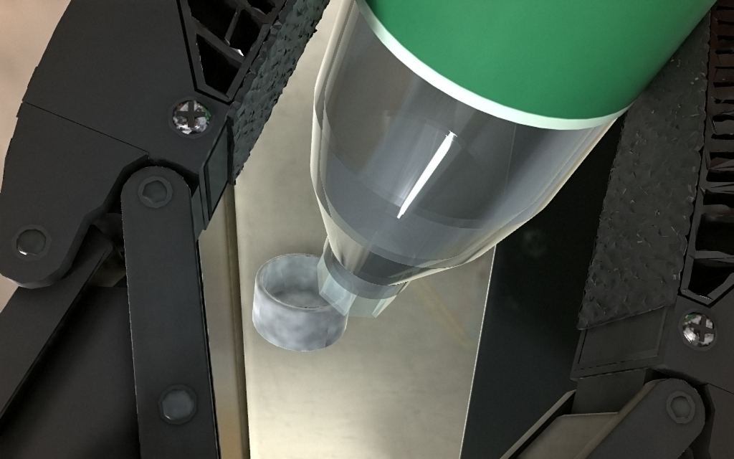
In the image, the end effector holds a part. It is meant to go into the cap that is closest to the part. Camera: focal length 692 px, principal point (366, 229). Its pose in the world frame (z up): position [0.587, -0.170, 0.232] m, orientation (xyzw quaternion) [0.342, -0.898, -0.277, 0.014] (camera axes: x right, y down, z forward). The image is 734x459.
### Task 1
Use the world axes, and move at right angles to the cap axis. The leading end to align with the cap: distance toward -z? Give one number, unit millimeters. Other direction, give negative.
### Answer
+4.5
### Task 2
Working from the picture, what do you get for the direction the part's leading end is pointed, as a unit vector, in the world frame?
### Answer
[-0.29, 0.91, -0.30]
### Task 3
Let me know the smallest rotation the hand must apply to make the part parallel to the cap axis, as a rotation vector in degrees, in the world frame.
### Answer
[15, 9, 12]
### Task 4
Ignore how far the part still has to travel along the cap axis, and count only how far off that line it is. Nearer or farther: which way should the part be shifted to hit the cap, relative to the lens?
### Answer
Farther
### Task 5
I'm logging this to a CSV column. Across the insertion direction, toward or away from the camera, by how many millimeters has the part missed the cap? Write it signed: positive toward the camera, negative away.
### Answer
6.2
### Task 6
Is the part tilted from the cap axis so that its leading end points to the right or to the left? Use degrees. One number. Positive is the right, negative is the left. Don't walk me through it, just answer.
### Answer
-9.7
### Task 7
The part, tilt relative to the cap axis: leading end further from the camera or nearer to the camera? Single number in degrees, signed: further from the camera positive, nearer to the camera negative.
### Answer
+18.8
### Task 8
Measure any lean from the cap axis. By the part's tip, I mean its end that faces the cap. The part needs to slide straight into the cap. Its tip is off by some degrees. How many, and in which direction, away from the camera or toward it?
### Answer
18.8 degrees, away from the camera.
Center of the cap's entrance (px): (305, 280)
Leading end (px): (355, 282)
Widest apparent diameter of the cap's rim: 85 px
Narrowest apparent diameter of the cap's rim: 51 px
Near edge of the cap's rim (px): (299, 307)
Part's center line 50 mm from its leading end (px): (417, 167)
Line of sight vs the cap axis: 53.0 degrees
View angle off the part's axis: 36.6 degrees
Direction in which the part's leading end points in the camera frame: [-0.30, 0.58, 0.76]
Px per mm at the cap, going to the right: 3.4
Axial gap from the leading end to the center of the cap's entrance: 6.8 mm
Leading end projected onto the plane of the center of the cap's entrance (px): (352, 301)
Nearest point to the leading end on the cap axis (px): (307, 262)
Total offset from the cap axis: 15.8 mm
